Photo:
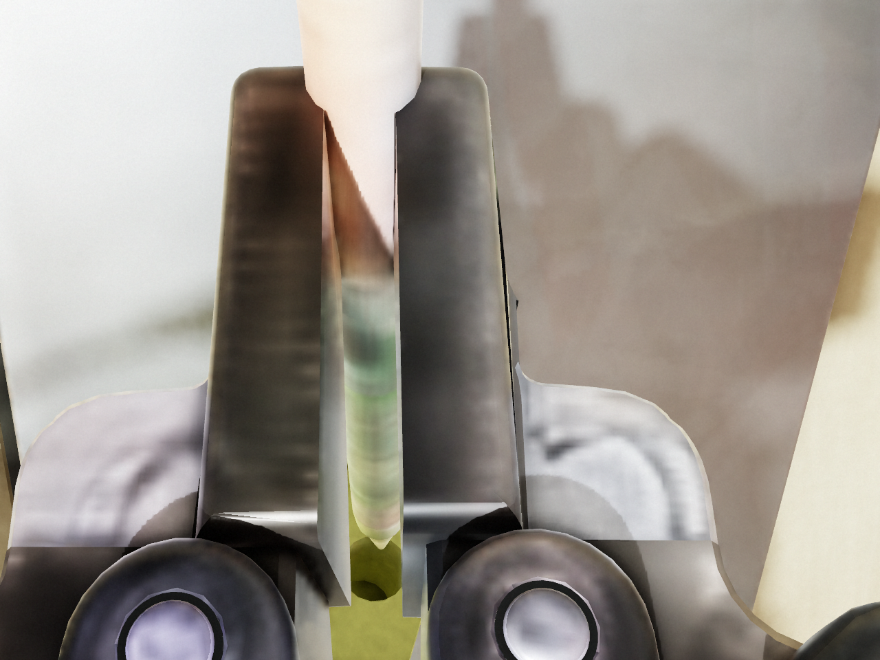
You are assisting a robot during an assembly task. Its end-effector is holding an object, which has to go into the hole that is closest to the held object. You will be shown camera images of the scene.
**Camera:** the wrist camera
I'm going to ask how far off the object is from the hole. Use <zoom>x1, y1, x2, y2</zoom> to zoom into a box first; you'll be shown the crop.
<zoom>270, 420, 510, 660</zoom>
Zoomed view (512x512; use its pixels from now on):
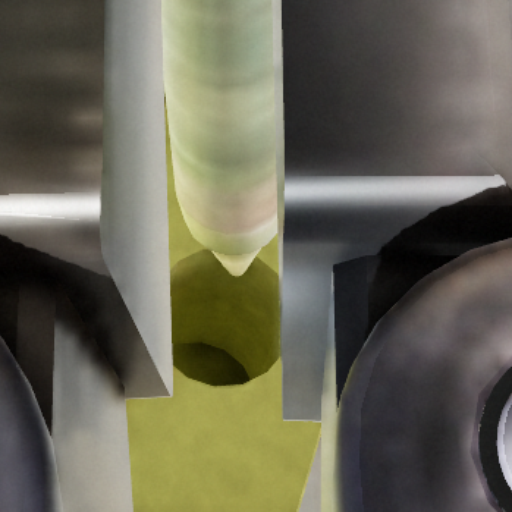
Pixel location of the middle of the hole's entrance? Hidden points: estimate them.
(222, 315)
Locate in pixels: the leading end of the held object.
(236, 268)
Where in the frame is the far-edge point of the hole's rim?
(243, 250)
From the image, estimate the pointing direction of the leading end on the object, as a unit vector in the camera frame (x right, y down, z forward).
[-0.04, 0.50, 0.86]
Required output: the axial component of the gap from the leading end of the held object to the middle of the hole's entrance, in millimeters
36 mm
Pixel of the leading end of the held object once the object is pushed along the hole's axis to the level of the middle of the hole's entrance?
(195, 396)
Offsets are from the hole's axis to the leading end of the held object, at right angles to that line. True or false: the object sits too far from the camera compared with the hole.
False
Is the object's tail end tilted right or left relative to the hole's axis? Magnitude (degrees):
left, 6.1 deg
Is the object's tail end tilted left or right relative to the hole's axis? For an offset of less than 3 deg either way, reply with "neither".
left
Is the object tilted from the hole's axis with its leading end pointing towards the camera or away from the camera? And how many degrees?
away, 2.9 deg
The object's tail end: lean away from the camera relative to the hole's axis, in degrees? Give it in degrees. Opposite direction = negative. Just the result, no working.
-2.9
